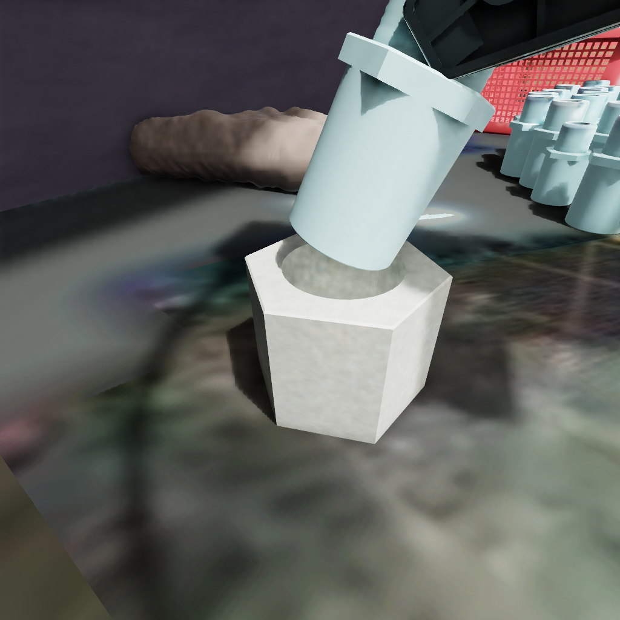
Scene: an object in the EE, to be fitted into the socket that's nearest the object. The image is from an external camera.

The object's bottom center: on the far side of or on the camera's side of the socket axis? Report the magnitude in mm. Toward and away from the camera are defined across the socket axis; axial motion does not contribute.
0.0 mm
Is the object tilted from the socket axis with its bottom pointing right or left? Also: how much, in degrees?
left, 23°
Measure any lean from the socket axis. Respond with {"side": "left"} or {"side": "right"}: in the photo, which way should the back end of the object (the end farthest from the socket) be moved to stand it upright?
{"side": "left"}
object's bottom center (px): (341, 237)
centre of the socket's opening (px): (342, 265)
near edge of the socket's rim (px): (341, 299)
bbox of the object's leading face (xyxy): [289, 208, 390, 271]
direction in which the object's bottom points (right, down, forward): [-0.38, 0.74, 0.56]
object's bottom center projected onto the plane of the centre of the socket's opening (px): (340, 264)
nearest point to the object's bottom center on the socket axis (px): (344, 237)
